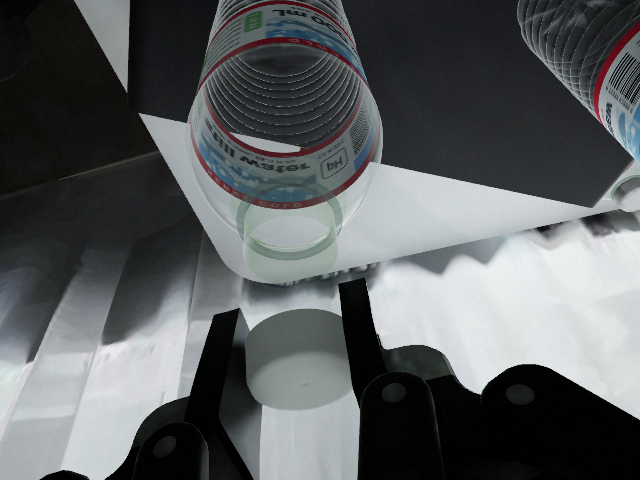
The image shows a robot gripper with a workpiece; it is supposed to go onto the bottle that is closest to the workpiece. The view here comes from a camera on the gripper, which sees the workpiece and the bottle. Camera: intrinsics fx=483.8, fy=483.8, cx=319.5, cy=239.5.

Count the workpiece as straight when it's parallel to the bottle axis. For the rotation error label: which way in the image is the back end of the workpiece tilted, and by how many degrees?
Right, 3.1°
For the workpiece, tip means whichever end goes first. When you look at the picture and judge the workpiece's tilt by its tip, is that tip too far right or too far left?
The tip is too far left.
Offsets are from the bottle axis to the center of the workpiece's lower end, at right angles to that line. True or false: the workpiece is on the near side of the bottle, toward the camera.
False
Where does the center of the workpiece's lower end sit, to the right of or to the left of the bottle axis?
Right
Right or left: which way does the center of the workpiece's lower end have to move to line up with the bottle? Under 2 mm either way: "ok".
ok
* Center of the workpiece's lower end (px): (300, 344)
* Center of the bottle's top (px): (290, 223)
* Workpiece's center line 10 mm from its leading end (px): (304, 379)
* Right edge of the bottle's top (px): (343, 221)
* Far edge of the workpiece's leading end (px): (301, 374)
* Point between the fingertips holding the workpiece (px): (298, 324)
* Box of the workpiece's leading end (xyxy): [244, 308, 354, 374]
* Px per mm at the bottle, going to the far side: 2.8
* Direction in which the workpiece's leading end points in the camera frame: [-0.13, -0.68, 0.73]
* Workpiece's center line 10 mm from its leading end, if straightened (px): (302, 379)
